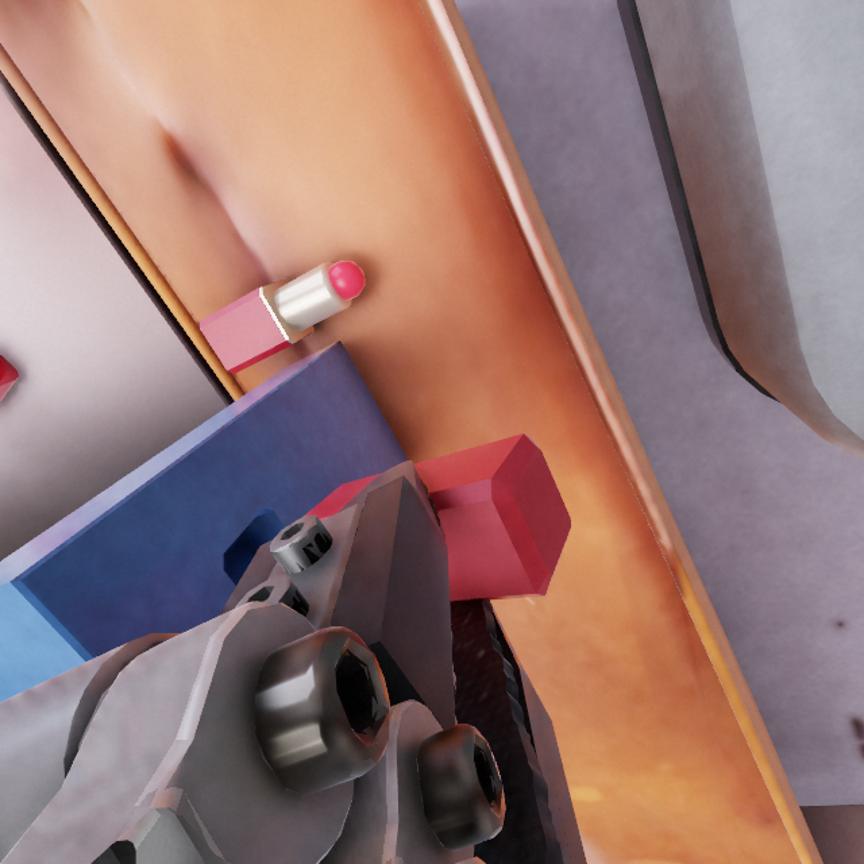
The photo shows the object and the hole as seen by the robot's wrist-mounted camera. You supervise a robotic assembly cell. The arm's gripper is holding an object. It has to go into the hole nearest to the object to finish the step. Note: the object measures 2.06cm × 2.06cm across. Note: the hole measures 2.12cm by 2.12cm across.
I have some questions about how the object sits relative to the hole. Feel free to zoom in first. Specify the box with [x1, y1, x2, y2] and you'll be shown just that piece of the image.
[150, 364, 650, 864]
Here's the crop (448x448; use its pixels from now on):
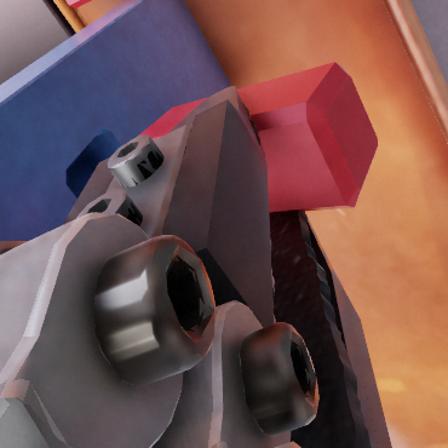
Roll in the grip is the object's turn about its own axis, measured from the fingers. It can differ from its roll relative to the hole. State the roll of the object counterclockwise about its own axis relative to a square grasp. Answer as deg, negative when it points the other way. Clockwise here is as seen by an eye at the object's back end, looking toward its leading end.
-7
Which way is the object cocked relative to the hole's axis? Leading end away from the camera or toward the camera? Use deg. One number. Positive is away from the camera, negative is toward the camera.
+12
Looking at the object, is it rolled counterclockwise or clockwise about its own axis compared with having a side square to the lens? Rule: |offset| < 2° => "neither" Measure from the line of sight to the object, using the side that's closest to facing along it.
Counterclockwise
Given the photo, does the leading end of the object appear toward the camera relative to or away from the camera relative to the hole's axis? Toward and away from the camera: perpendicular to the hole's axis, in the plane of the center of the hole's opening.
Toward
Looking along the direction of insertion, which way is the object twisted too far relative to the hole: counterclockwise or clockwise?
clockwise
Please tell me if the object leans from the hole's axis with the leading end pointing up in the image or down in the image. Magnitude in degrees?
Up, 5°
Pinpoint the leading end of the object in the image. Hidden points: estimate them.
(172, 161)
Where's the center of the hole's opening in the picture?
(109, 180)
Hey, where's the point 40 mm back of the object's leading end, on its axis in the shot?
(322, 134)
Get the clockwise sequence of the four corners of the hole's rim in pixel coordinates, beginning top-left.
(106, 124), (148, 184), (112, 244), (60, 176)
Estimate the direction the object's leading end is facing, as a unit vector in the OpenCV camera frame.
[-0.79, 0.25, 0.56]
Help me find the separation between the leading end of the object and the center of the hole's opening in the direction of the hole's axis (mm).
20.2 mm
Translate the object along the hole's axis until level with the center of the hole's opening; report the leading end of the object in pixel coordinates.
(107, 182)
